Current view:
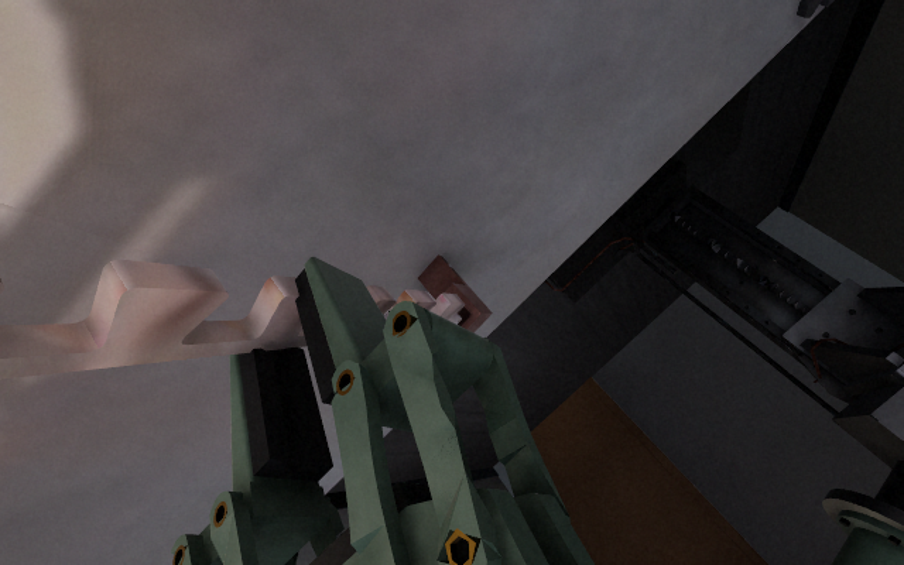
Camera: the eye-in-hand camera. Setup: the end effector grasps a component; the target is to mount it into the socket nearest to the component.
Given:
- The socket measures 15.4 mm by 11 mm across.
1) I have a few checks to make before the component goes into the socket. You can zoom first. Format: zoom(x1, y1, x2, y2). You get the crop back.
zoom(380, 230, 530, 380)
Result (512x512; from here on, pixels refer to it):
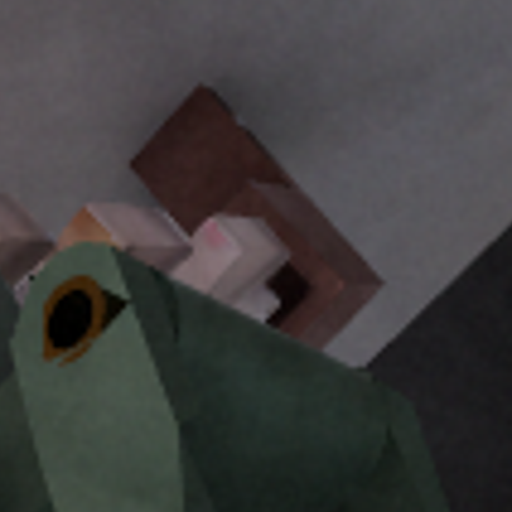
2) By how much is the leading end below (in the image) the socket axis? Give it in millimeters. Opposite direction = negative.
2.2
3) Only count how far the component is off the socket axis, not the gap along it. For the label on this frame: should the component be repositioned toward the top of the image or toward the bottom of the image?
Top
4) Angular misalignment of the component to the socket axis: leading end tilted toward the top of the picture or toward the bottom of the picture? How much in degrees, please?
Hard to tell from this view: probably between 34° up and 19° down. I'd look again from closer, or from another side.
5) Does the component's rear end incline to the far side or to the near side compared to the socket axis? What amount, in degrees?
Can't tell exactly from this view: somewhere between 31° to the near side and 21° to the far side. I'd look again from closer, or from another side.
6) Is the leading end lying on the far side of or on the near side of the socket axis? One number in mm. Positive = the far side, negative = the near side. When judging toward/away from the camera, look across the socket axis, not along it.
3.0
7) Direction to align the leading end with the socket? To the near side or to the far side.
near side
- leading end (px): [248, 308]
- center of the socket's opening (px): [271, 296]
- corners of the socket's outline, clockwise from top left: [278, 251], [314, 288], [264, 341], [229, 303]
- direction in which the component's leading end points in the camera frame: [0.36, 0.06, 0.93]
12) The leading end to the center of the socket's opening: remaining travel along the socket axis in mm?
Unclear from this far: about 0 to 29 mm. A closer look would help.
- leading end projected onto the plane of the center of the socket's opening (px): [257, 307]
